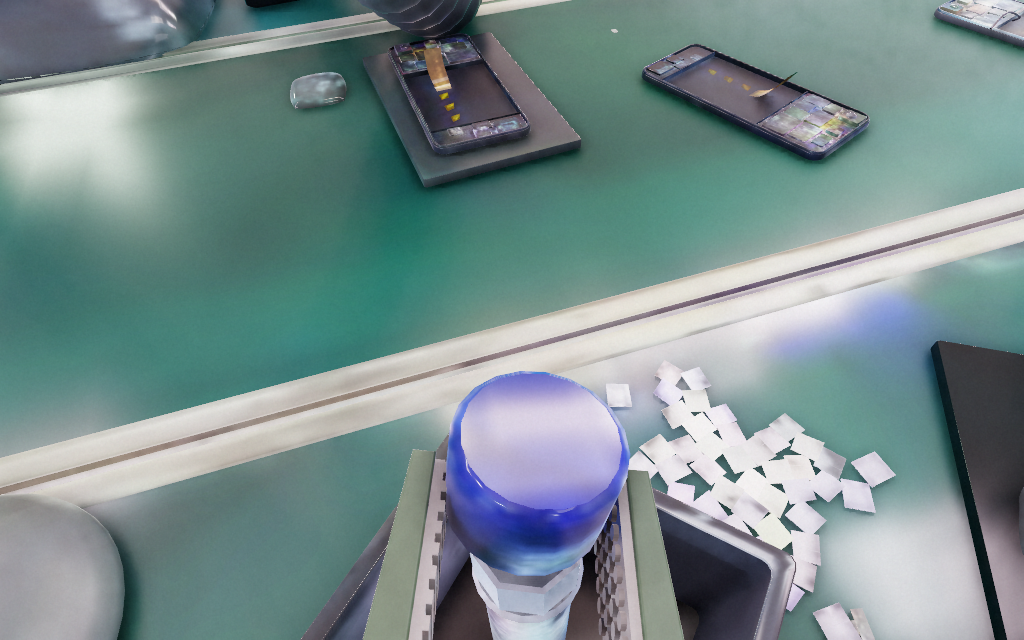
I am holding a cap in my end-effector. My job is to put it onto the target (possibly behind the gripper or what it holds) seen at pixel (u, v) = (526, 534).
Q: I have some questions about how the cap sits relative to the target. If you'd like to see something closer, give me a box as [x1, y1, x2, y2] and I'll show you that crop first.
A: [390, 350, 680, 640]
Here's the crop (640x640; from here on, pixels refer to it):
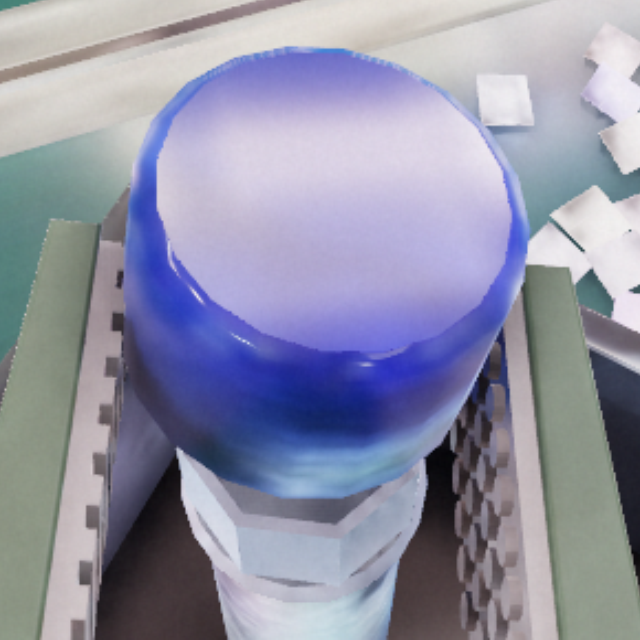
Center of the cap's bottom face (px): (297, 320)
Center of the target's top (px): (301, 407)
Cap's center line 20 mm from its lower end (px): (331, 199)
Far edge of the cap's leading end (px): (292, 172)
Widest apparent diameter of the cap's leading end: 359 px
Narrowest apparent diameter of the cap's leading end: 317 px
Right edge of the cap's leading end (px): (473, 331)
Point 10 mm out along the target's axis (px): (301, 371)
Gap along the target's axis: 27 mm
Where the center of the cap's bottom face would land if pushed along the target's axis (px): (300, 424)
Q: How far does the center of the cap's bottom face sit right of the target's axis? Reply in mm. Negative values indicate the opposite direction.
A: 0
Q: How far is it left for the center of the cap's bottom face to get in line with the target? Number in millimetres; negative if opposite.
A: 0
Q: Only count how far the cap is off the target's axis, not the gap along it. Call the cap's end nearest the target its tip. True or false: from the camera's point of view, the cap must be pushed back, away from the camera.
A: True
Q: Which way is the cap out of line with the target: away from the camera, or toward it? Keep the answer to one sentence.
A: It is out of line toward the camera.
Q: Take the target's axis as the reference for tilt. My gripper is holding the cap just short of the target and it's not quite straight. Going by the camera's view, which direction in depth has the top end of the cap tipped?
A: Away from the camera
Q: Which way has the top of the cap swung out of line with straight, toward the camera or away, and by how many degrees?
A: Away from the camera, 5°
